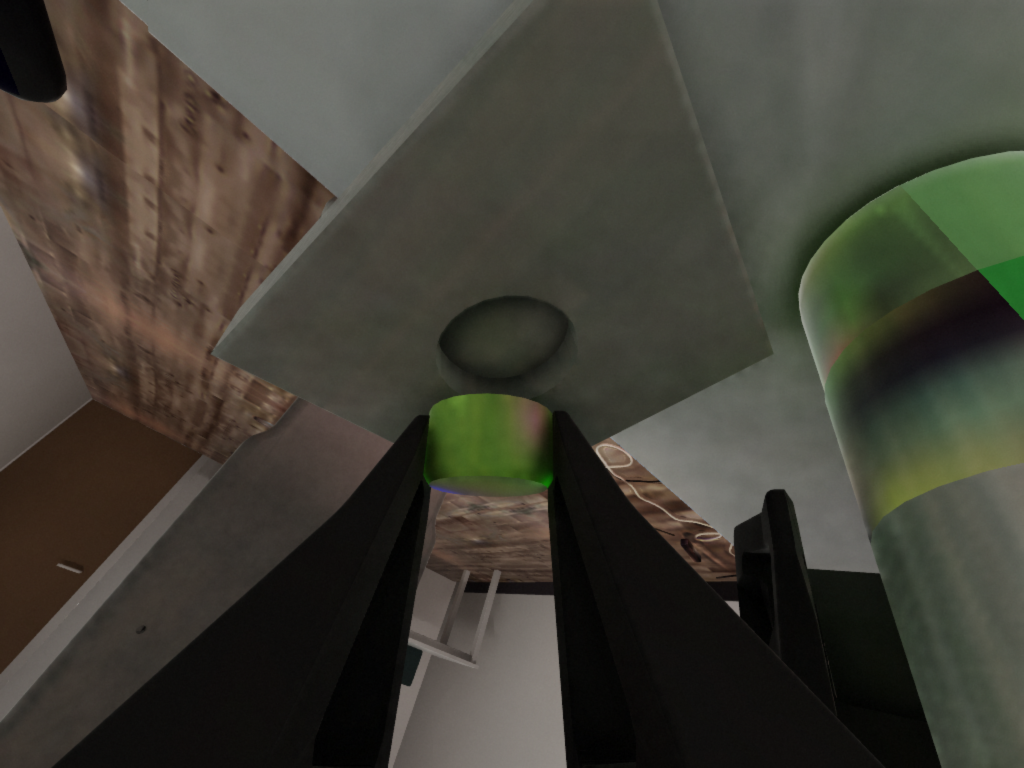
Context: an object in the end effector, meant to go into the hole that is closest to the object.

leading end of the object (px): (491, 417)
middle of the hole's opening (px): (508, 357)
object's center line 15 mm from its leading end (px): (488, 478)
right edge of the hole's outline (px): (578, 347)
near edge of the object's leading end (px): (482, 393)
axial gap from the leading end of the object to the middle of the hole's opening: 8.4 mm
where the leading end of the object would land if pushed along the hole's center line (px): (488, 393)
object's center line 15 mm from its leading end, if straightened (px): (497, 470)
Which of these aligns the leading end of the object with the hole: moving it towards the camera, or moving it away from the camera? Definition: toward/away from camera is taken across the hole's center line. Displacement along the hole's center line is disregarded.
towards
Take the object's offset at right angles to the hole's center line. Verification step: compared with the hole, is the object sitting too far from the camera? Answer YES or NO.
YES
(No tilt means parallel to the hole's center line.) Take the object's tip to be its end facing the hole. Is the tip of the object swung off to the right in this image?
Yes.
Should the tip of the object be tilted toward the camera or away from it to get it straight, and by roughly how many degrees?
Away from the camera, 18°
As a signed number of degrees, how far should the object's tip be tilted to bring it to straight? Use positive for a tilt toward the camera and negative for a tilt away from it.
-18°
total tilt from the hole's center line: 21°
